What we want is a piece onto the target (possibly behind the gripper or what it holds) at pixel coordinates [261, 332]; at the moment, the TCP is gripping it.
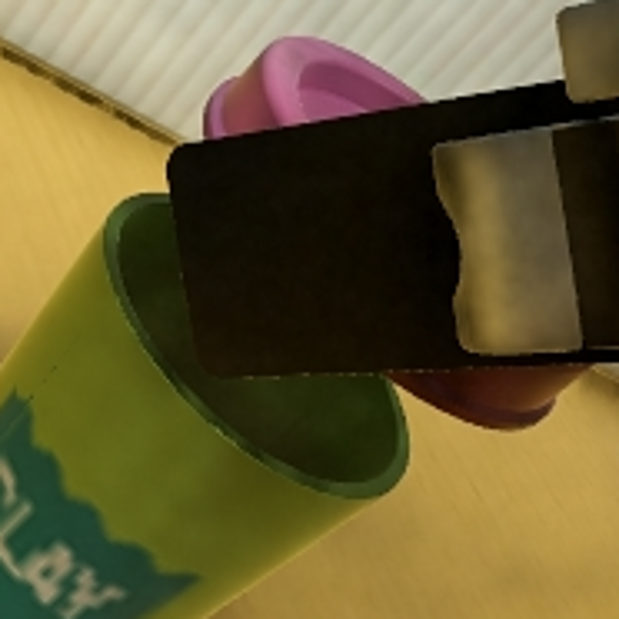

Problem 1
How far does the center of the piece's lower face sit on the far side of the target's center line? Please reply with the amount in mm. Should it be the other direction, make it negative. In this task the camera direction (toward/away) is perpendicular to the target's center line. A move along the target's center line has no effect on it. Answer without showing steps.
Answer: 0.4

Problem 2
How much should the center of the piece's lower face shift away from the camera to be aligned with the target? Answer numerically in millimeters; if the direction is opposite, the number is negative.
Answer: -0.4

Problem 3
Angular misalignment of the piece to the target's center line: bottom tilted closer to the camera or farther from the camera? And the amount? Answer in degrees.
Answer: Farther, 0.7°

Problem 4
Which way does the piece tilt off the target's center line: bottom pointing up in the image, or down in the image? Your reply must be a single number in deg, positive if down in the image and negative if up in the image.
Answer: -1.1

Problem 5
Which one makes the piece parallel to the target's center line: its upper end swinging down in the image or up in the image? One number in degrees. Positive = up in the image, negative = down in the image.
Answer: 1.1
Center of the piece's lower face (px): (378, 244)
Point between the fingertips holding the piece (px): (294, 230)
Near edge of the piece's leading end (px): (310, 313)
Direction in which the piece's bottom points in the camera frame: [-0.57, 0.67, 0.47]
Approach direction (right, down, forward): [-0.57, 0.68, 0.46]
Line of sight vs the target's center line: 63.0°

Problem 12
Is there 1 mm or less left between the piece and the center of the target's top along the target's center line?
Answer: No
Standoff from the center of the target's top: 17.5 mm
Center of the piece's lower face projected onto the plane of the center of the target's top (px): (276, 344)
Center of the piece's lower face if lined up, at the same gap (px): (363, 231)
